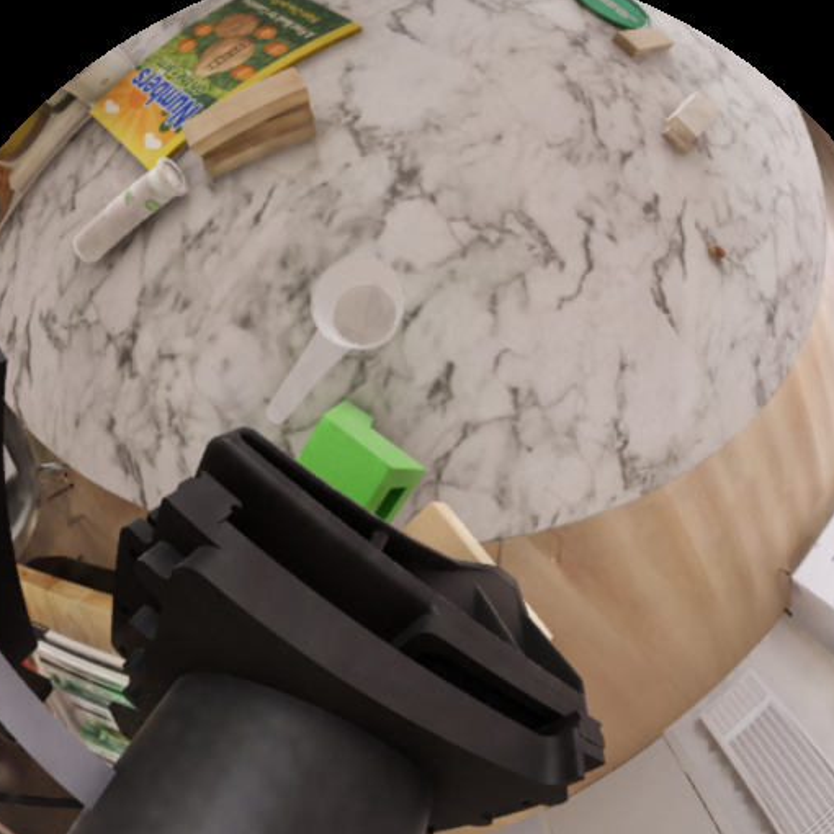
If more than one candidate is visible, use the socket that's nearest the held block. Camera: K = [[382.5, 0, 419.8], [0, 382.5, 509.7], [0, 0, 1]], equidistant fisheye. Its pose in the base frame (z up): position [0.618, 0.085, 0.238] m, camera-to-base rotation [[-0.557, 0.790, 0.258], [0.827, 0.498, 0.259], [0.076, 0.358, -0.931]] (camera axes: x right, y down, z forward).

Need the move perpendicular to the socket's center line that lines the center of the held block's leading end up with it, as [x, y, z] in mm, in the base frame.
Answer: [8.5, -0.2, 0.3]

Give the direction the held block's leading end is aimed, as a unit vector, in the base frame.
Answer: [-0.18, -0.77, -0.62]

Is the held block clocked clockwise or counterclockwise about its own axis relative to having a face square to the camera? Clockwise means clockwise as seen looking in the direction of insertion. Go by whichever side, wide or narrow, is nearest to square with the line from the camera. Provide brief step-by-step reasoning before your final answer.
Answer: Across its leading end, its midline runs from (400, 538) to (438, 501)
Square to the camera, that would run from (396, 538) to (441, 503)
So it's rolled about 21° counterclockwise
Answer: counterclockwise

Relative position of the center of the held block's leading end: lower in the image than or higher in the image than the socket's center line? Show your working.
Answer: Leading end at (419, 520), socket at (381, 513)
Gap along the axis ≈ 15.9 mm
Pushed straight in, it lands at (392, 498)
Its miss has a component of 18.2 px toward the top of the picture
Scale that way ≈ 2.22 px/mm
Offset = 18.2 / 2.22 = 8.2 mm
Answer: higher

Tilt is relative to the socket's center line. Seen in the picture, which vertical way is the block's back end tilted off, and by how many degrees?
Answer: Down, 13°

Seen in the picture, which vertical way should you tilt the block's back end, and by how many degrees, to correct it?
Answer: Up, 13°

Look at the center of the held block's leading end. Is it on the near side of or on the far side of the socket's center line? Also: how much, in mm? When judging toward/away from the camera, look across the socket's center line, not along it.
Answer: Unclear from this view: somewhere between 9.0 mm to the near side and 2.0 mm to the far side. A closer look or another angle would help.

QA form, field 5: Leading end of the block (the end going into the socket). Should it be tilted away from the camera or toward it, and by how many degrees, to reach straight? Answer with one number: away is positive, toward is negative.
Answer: -7°

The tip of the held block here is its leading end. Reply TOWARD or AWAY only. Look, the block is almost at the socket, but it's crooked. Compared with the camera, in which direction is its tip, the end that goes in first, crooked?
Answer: AWAY

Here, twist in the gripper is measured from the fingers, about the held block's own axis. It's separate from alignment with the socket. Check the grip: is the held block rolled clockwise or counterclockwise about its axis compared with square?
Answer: clockwise
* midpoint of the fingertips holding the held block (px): (481, 594)
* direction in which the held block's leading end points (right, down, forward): [-0.58, -0.74, 0.33]
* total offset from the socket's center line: 8.5 mm
